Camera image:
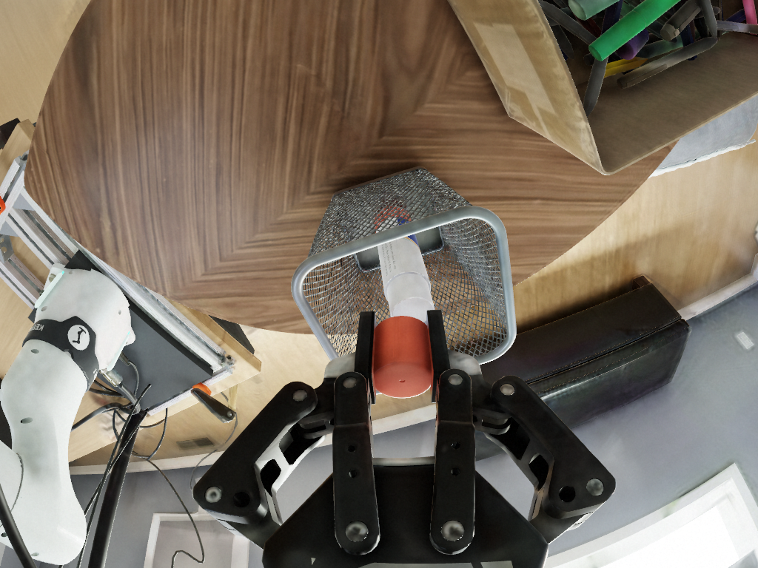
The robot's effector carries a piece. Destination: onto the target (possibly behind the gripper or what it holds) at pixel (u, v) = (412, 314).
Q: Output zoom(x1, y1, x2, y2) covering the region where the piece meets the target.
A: zoom(340, 260, 480, 400)
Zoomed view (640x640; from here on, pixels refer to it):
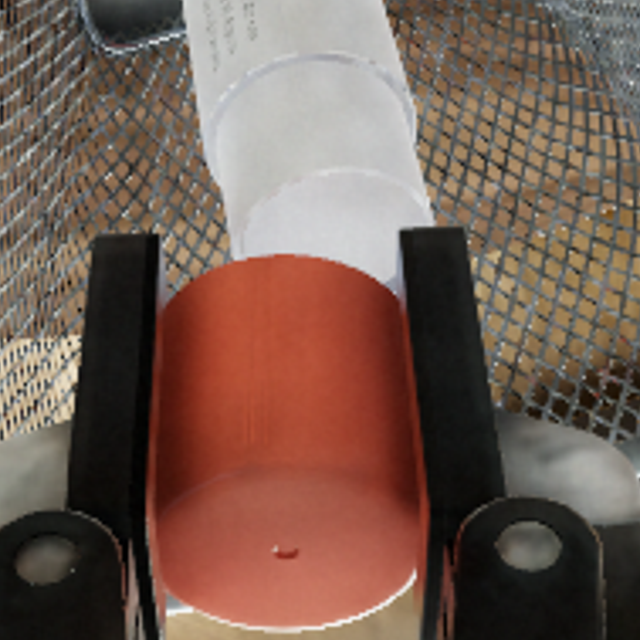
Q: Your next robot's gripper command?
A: Tilt the piece's tail end 6 deg right, pivoting on its leading end. Move the piece 7.4 mm right and 6.8 mm to the far side. Then guide it straight on.
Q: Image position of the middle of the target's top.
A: (334, 246)
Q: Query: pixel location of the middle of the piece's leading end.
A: (283, 348)
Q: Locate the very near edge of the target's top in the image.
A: (320, 169)
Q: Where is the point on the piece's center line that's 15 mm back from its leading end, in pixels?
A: (285, 462)
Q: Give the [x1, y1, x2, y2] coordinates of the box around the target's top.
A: [233, 167, 436, 318]
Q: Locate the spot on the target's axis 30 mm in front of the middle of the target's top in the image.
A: (379, 448)
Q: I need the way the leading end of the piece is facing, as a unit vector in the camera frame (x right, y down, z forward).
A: [0.03, -0.62, 0.79]
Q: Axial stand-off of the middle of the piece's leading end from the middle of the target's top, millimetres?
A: 20.4 mm
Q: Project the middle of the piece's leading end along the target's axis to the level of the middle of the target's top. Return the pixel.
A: (260, 215)
